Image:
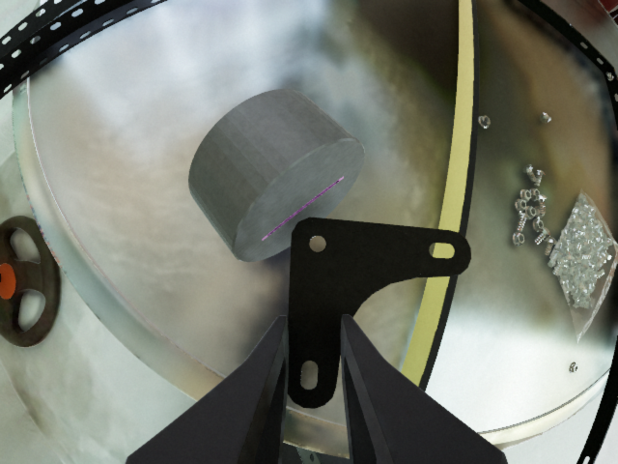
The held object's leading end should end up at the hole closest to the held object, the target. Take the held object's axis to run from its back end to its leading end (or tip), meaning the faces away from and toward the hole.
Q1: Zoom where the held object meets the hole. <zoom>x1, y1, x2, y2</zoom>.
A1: <zoom>190, 140, 430, 380</zoom>
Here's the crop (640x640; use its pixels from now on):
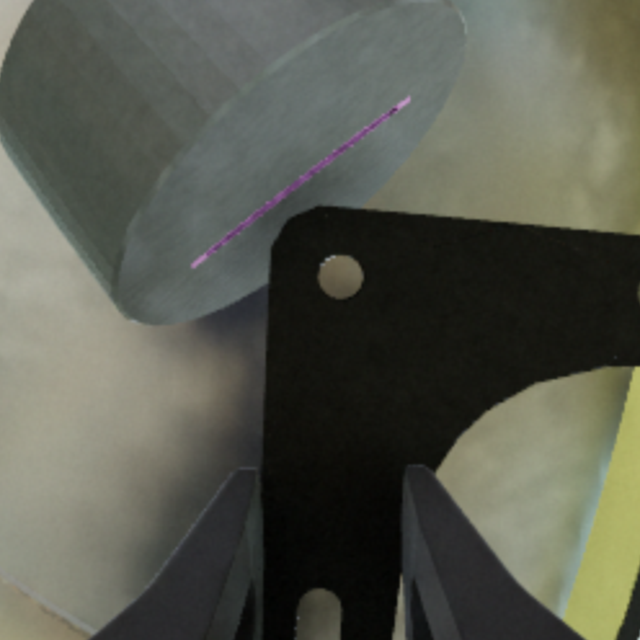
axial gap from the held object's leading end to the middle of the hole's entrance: 3.0 mm
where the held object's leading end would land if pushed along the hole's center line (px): (275, 204)
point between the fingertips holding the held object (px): (331, 500)
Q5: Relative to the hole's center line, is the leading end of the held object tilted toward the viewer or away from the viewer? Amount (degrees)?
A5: 6.5° toward
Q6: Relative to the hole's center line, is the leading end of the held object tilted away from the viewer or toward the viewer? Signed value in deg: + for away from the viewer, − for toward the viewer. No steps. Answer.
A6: -6.5
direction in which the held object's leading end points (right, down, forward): [-0.66, -0.73, 0.17]
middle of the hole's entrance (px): (304, 177)
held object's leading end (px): (288, 218)
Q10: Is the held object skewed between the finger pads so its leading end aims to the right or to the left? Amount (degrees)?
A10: 40.6° left
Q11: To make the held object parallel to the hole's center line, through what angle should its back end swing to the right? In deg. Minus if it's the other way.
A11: -0.5
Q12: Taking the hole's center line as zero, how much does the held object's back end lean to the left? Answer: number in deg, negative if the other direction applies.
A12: -0.5
